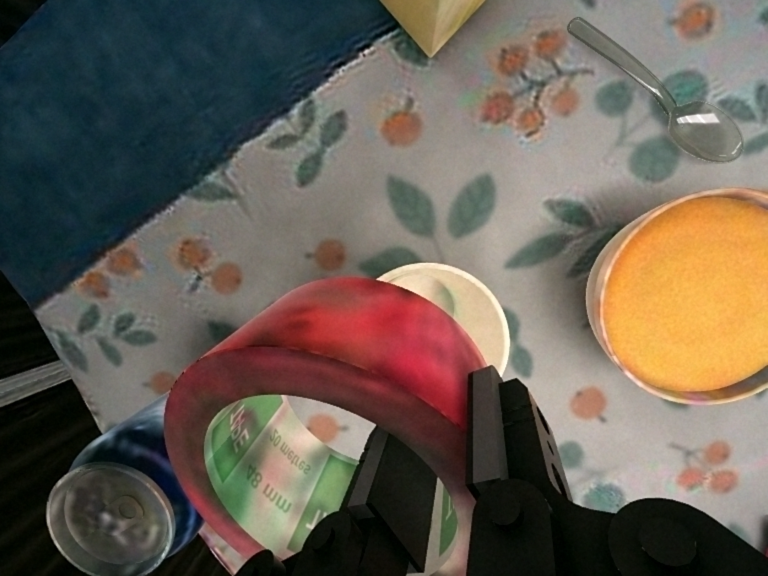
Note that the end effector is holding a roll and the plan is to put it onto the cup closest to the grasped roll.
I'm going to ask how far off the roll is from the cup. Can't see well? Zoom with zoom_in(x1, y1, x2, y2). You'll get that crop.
zoom_in(210, 156, 630, 576)
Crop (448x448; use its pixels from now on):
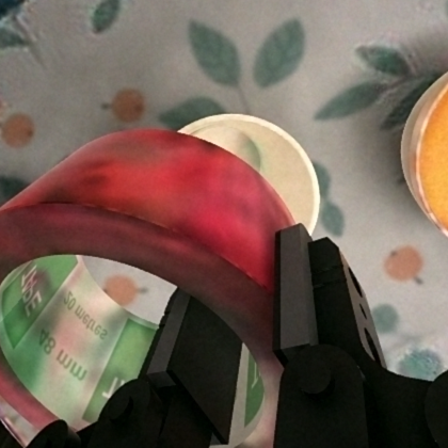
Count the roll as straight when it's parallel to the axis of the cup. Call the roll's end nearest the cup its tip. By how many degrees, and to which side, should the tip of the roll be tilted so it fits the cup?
11.2° to the left
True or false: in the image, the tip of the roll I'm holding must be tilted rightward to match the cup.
False
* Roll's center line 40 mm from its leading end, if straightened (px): (149, 323)
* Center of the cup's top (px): (230, 203)
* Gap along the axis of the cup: 1.95 cm
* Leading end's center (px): (165, 255)
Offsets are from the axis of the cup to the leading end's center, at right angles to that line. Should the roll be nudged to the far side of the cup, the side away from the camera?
No
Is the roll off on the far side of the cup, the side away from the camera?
Yes
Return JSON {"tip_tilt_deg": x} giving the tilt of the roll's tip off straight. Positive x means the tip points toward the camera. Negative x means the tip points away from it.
{"tip_tilt_deg": 14.0}
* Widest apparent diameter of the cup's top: 178 px
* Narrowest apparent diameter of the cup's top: 170 px
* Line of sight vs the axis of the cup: 18.8°
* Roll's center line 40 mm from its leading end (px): (123, 348)
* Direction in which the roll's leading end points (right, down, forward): [0.25, -0.36, 0.90]
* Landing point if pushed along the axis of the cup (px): (169, 235)
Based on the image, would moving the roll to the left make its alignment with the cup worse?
Yes
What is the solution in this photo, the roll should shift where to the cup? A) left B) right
B
